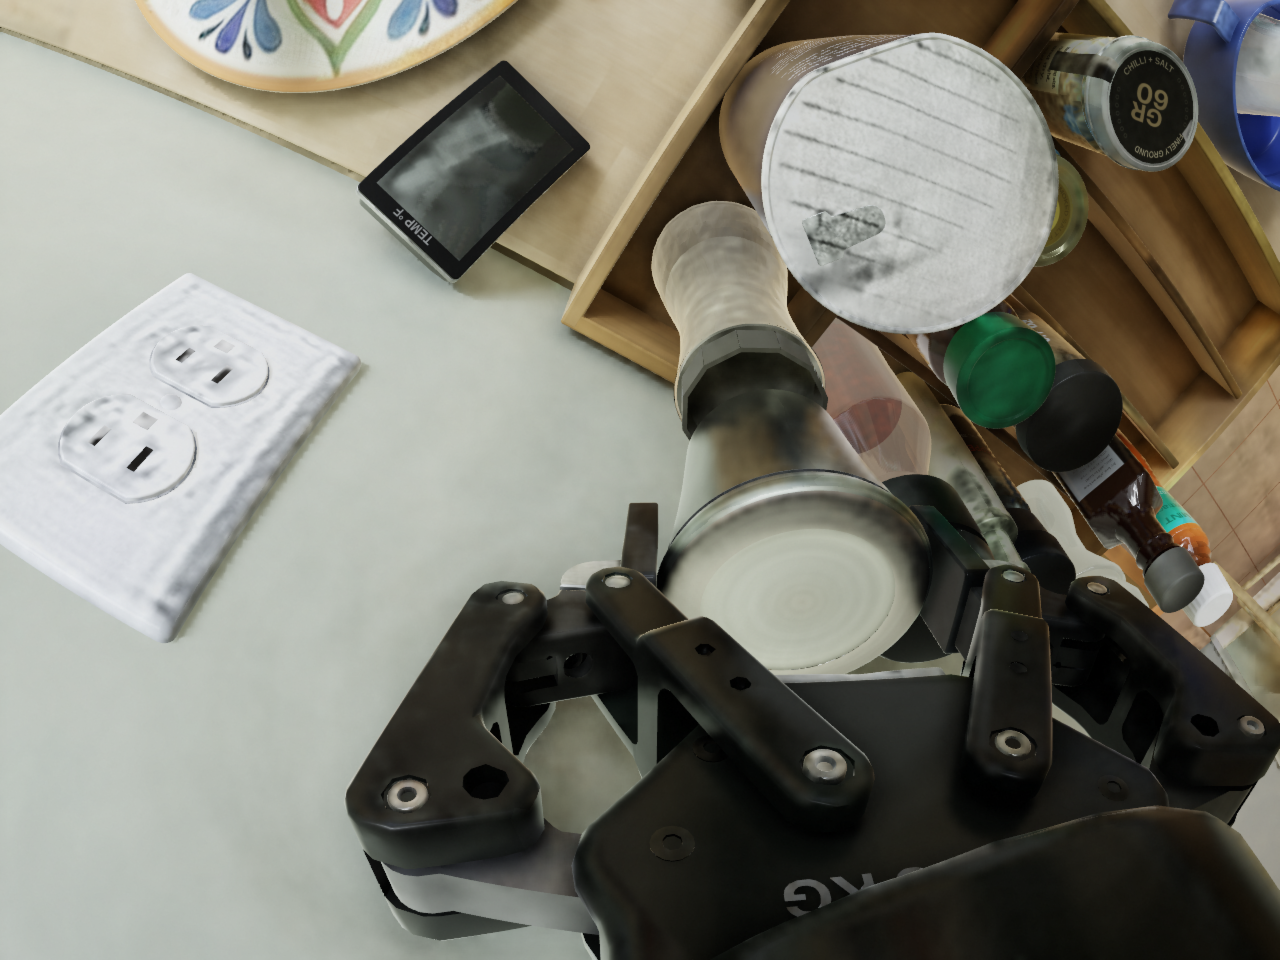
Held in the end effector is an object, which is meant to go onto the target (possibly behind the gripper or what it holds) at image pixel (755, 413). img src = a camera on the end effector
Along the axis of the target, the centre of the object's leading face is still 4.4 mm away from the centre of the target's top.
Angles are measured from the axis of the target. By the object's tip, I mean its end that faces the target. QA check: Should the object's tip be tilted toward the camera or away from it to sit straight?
The tip should be tilted 2.3° toward the camera.
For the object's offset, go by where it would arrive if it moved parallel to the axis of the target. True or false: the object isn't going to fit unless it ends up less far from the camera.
True
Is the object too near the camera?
No
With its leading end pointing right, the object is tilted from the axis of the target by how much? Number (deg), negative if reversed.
-1.0
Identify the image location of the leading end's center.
[765, 460]
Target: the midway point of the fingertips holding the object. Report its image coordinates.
[779, 530]
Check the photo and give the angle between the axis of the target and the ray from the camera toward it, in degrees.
31.7
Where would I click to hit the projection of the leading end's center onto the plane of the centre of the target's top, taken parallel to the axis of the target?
[763, 452]
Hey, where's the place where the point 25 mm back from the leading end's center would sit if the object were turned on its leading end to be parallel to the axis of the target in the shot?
[776, 513]
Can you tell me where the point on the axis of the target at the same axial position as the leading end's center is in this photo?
[756, 421]
